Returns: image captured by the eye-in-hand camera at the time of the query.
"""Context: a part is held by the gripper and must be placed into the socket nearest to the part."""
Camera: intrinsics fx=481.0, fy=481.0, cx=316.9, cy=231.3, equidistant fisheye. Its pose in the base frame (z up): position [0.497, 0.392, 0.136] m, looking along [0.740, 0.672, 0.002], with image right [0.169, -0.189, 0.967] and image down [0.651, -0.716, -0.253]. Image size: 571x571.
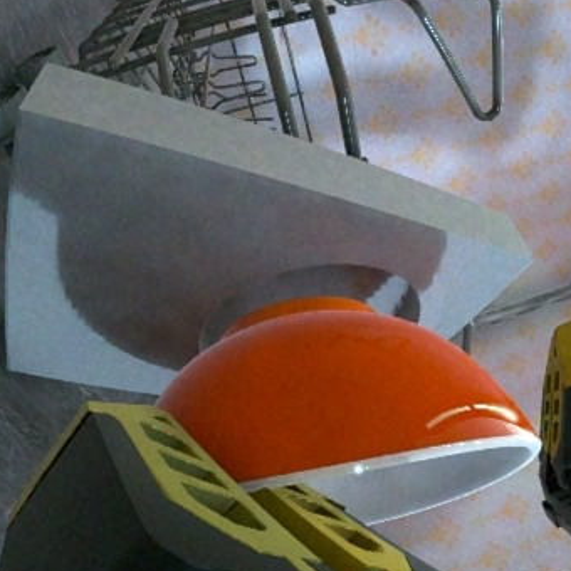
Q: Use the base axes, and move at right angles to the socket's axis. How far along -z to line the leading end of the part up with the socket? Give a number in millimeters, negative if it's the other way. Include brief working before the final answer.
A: Move right ≈ 4.1 mm, along [0.09, 0.00, 1.00]
Move farther from the camera ≈ 21.4 mm, along [1.00, -0.02, -0.09]
z: 4.1 × 1.0 + 21.4 × -0.09 = 2.2 mm
Final answer: -2.2

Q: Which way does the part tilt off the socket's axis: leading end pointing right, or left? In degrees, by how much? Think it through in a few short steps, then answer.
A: Leading end at (301,340)
50 mm back along its center line: (329,491)
If it were straight, that would be at (332,488)
The difference has a component of 3.2 px left
At about 3.59 px/mm, that's 3.2 / 3.59 = 0.9 mm
Its rear end leans asin(0.9 / 50) = 1° that way, so its leading end points right
Final answer: Right, 1°

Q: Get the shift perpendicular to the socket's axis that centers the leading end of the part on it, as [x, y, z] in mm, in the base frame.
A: [21.6, -0.4, 2.2]

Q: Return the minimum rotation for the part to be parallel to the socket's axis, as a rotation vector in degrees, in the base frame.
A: [-1, 0, -3]

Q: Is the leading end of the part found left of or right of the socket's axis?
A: Left

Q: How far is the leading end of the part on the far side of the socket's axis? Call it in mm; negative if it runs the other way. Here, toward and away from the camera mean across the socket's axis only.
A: -21.4

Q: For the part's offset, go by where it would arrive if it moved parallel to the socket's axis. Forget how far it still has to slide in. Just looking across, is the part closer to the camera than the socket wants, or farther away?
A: closer

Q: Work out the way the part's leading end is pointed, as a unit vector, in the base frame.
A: [-0.03, 1.00, 0.02]

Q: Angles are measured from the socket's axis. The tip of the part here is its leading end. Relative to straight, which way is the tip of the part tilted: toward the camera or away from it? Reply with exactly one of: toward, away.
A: toward

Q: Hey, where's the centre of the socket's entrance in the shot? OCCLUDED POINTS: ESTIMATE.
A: (312,338)

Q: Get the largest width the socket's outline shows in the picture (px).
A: 225 px

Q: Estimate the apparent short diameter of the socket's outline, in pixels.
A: 118 px

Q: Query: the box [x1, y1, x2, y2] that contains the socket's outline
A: [199, 264, 420, 389]

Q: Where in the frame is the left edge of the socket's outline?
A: (203,358)

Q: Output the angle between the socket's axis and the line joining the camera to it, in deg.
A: 59°

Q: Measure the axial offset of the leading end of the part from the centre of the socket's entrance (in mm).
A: 12.9 mm

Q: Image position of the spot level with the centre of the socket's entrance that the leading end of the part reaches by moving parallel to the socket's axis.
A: (295,309)
